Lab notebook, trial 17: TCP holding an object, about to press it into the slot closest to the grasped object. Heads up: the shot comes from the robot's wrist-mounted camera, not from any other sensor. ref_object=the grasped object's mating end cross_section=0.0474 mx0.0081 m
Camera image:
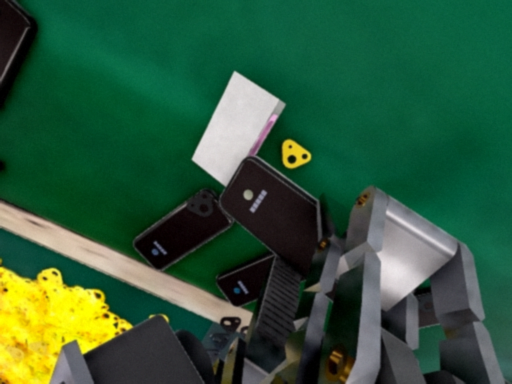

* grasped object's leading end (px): [232, 178]
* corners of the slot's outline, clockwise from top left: [269, 120], [273, 121], [241, 175], [236, 176]
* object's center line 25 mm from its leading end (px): [258, 198]
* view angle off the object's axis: 69.4 degrees
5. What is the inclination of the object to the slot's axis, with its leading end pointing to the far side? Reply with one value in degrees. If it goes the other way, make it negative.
1.1
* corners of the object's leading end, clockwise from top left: [243, 155], [247, 155], [221, 198], [216, 200]
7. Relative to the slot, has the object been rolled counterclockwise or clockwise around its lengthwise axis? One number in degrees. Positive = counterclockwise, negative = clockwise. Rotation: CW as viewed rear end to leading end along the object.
-2.9
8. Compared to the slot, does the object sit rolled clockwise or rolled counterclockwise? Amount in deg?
2.9 degrees clockwise
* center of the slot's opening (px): [254, 149]
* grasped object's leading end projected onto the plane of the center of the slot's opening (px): [230, 177]
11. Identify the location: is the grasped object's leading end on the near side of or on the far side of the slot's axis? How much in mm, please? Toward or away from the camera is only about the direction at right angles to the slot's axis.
6 mm to the near side
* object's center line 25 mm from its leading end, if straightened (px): [258, 199]
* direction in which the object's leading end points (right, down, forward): [-0.77, -0.59, 0.24]
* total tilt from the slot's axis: 1.1 degrees
